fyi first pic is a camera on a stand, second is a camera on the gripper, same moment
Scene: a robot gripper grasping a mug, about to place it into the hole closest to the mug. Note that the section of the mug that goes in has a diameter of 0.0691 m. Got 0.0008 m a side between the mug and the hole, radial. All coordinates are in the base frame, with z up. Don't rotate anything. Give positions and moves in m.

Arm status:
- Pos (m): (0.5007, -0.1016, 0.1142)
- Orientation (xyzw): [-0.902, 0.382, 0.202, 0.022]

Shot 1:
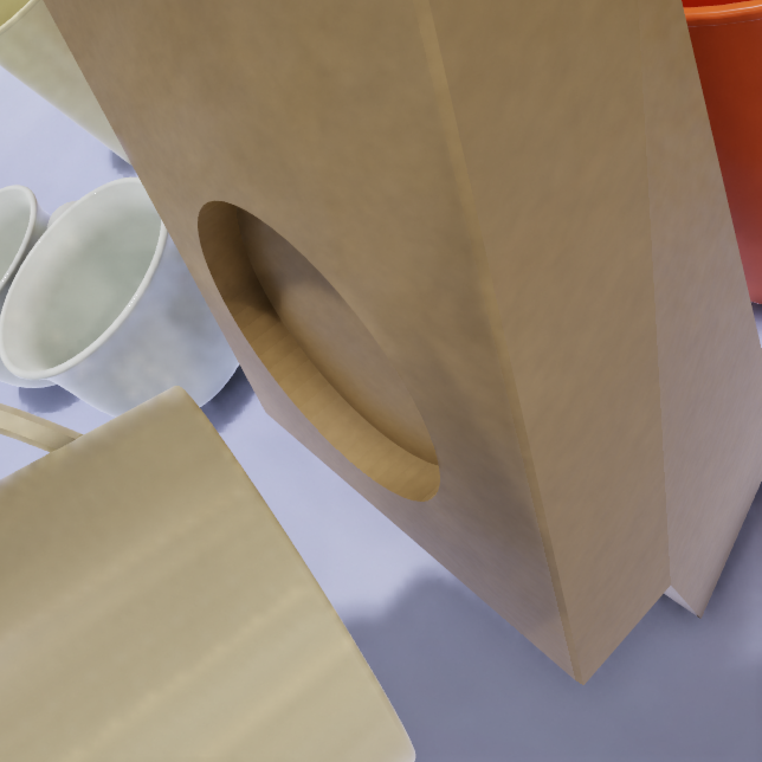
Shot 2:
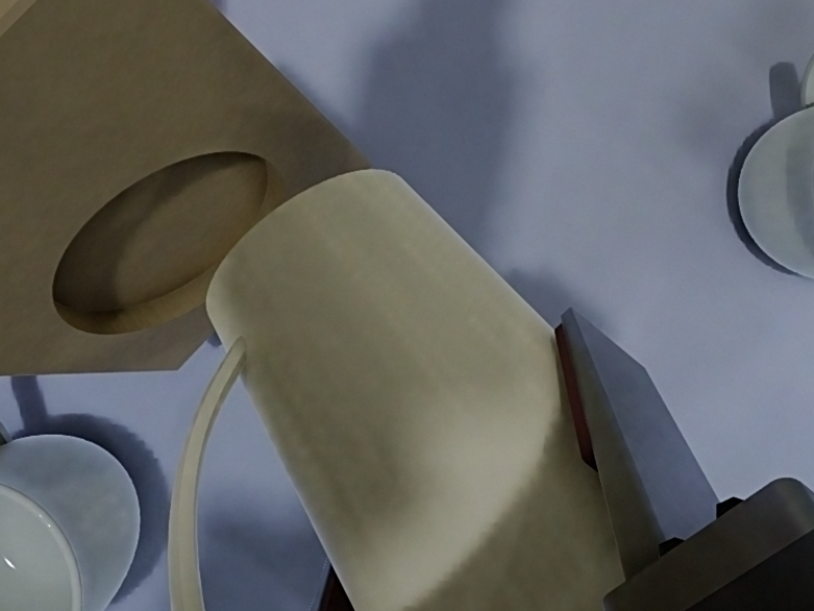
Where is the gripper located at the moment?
(0.5007, -0.1016, 0.1142)
